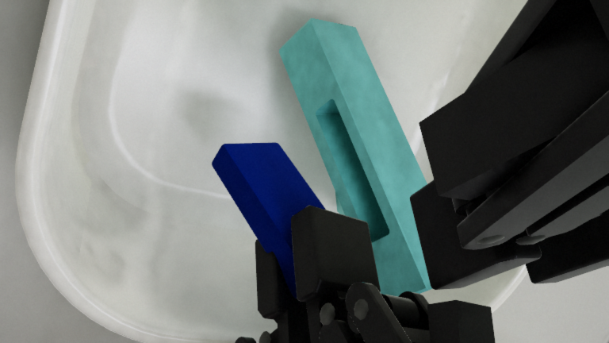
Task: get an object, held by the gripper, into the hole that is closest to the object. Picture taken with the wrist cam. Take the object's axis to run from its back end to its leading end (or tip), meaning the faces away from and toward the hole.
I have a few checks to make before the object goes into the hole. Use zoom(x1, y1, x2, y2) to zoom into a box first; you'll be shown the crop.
zoom(190, 23, 510, 343)
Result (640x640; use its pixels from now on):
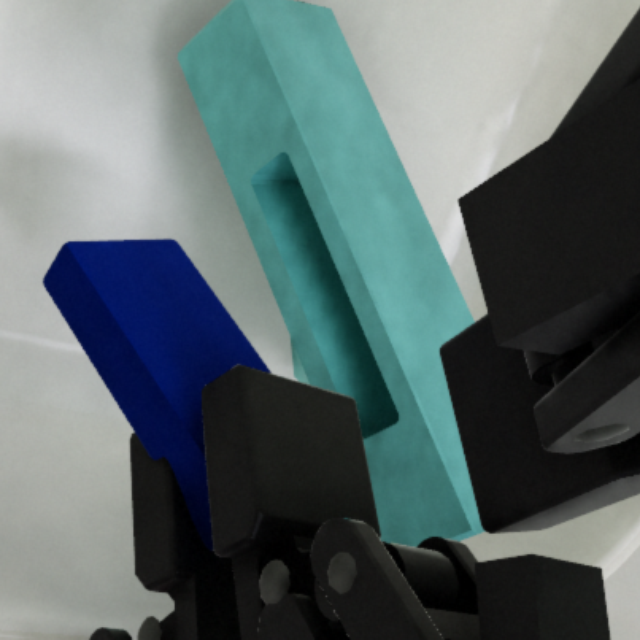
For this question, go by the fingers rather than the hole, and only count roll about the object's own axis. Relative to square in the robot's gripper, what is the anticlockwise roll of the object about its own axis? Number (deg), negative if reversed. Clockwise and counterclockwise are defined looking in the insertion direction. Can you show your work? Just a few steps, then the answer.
Across its leading end, its midline runs from (163,255) to (336,501)
Square in the fingers, that would run from (186,229) to (306,523)
So it's rolled about 16° anticlockwise
Answer: 16
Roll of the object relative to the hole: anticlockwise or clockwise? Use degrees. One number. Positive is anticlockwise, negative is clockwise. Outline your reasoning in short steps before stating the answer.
Across its leading end, its midline runs from (163,255) to (336,501)
Matched to the hole, that would run from (188,227) to (304,524)
So it's rolled about 17° anticlockwise
Answer: 17
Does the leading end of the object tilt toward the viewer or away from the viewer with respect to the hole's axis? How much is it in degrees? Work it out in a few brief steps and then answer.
If it were straight, the object would be seen about 44° from end-on
It's seen about 44° from end-on
Its back end leans 44 - 44 = 0°
Answer: 0°
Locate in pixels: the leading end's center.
(244,370)
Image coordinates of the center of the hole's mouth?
(321,292)
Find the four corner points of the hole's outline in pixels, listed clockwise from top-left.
(248,178), (285,148), (401,420), (357,442)
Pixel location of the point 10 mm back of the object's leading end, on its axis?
(189,378)
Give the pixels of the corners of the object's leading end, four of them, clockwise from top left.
(176,235), (354,482), (319,519), (150,275)
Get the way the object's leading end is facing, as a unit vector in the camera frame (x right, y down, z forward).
[0.69, -0.06, 0.72]
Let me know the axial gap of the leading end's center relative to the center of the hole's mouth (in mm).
18.4
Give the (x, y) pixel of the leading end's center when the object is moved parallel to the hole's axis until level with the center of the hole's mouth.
(331,356)
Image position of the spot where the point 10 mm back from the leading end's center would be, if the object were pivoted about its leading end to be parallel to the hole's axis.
(189,379)
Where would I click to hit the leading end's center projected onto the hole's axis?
(232,300)
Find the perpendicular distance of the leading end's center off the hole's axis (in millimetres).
9.3
